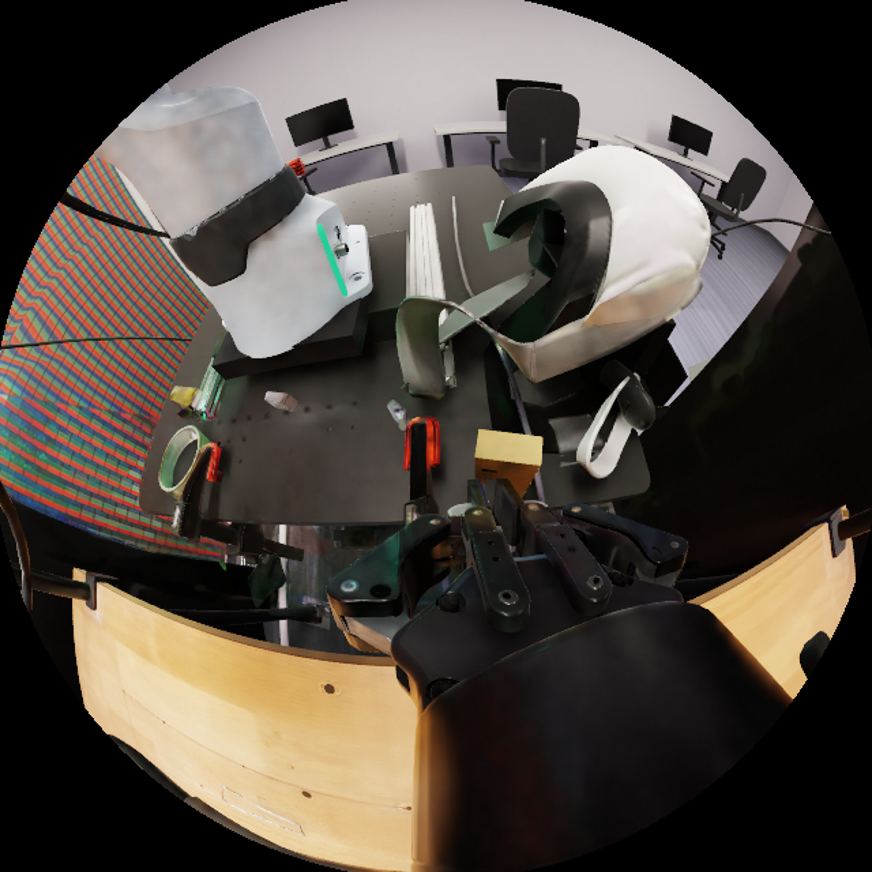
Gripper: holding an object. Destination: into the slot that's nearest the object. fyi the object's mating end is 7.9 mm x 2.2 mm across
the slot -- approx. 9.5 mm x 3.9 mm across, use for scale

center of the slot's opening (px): (489, 470)
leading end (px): (492, 479)
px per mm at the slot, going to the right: 1.7
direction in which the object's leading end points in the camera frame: [0.20, -0.96, 0.18]
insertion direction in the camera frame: [0.19, -0.89, 0.41]
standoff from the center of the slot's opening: 4 mm
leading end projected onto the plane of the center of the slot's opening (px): (493, 472)
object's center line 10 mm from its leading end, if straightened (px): (489, 495)

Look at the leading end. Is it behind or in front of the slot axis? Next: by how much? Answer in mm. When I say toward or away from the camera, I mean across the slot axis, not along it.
Hard to tell from this view: somewhere between 6 mm in front and 4 mm behind. A closer look or another angle would help.

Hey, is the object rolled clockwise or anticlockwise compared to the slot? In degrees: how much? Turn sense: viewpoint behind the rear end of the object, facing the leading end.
Unclear from this view: probably between 48° clockwise and 0°. I'd look again from closer, or from another side.

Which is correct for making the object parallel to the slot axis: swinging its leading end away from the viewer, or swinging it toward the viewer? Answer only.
away

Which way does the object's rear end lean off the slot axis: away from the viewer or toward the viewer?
away

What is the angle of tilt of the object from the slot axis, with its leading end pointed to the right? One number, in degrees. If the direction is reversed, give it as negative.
+3

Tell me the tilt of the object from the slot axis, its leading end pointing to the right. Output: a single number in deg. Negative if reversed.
+3
